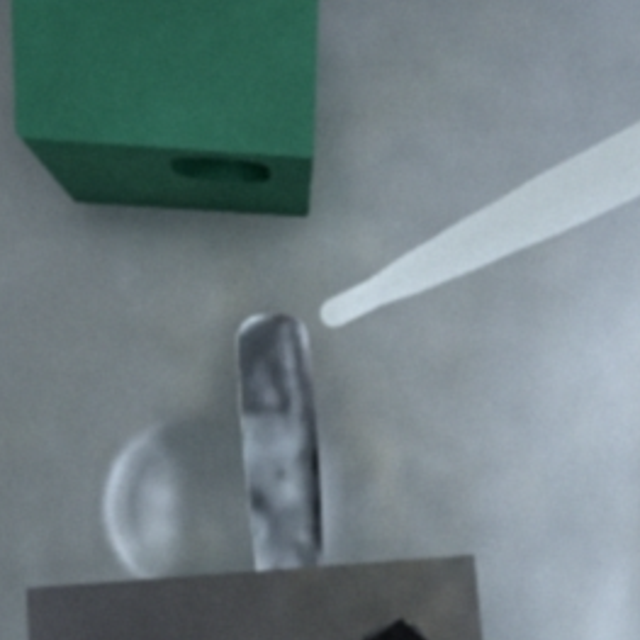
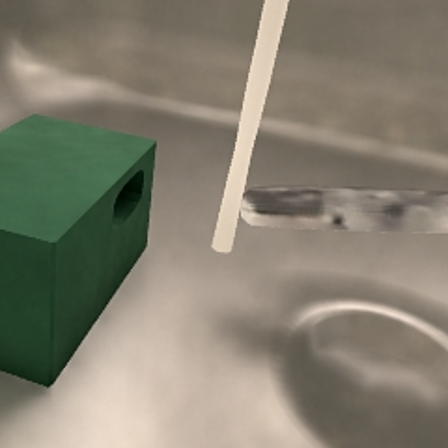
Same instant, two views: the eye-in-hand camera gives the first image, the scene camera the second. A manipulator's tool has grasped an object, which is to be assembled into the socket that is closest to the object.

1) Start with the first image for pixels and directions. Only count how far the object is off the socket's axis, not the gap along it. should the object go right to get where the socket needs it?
no
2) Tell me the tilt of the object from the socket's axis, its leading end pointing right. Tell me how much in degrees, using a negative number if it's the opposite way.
-5
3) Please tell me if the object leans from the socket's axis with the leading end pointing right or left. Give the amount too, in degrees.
5 degrees left
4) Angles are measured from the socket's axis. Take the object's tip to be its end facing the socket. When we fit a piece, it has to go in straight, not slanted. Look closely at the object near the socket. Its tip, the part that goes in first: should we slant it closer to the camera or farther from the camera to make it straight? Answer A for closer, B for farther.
A
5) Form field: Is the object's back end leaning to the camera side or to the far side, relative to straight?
The back end leans 10° to the camera side.
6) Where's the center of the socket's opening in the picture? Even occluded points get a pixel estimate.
(221, 170)
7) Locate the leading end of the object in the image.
(271, 317)
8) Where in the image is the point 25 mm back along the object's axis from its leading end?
(279, 430)
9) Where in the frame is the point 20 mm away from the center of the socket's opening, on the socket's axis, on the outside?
(220, 269)
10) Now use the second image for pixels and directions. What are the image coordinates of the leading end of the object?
(242, 204)
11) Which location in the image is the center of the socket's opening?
(129, 198)
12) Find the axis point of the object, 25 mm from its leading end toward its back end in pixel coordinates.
(332, 207)
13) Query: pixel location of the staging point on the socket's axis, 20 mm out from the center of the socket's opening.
(199, 215)
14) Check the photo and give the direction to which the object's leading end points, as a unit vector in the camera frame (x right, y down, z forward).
[-0.99, -0.01, 0.14]
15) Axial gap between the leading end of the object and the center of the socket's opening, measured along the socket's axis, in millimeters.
29.5 mm
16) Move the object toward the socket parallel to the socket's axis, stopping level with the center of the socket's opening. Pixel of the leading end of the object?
(144, 181)
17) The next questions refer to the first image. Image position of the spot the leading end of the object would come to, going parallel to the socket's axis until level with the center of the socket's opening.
(273, 174)
